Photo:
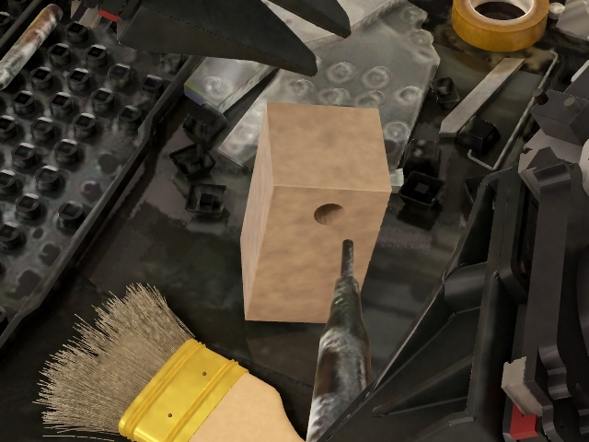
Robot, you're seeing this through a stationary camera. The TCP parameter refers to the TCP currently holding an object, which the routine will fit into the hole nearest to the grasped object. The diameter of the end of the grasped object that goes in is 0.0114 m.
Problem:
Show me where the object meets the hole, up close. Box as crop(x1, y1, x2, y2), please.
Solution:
crop(230, 180, 420, 370)
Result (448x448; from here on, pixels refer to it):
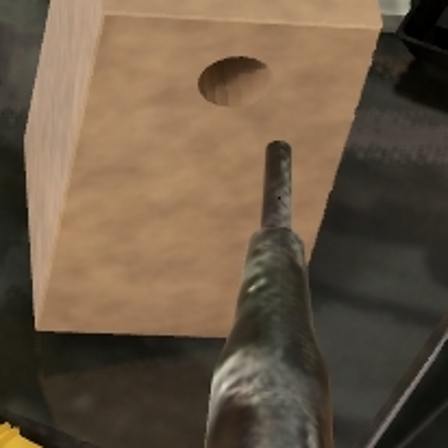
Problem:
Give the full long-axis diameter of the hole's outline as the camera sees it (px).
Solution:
76 px
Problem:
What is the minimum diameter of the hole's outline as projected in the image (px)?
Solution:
50 px
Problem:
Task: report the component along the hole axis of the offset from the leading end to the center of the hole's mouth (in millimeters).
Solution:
15 mm
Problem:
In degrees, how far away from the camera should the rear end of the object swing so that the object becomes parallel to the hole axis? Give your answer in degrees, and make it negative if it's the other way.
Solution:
8
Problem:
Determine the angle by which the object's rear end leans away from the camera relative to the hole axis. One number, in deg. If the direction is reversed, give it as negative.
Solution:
-8
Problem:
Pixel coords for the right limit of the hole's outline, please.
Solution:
(274,77)
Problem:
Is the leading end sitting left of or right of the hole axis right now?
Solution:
right
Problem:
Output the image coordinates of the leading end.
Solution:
(278,150)
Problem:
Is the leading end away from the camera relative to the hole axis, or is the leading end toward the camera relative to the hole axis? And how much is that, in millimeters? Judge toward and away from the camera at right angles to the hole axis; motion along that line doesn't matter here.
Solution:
away, 2 mm
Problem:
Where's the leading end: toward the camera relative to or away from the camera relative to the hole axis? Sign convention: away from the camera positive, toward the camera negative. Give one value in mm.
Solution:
2
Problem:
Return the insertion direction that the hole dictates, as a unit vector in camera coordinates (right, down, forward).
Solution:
[-0.07, -0.75, 0.66]
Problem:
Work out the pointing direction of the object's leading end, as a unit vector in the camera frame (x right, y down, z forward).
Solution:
[0.05, -0.66, 0.75]
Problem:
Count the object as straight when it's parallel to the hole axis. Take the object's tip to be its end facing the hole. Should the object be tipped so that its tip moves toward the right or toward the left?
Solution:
Its tip should move toward the left.
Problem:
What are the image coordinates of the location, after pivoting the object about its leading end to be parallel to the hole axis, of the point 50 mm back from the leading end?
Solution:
(310,394)
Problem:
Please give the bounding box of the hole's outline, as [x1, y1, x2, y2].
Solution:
[198, 56, 273, 107]
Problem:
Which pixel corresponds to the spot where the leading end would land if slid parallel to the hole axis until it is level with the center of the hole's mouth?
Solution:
(269,85)
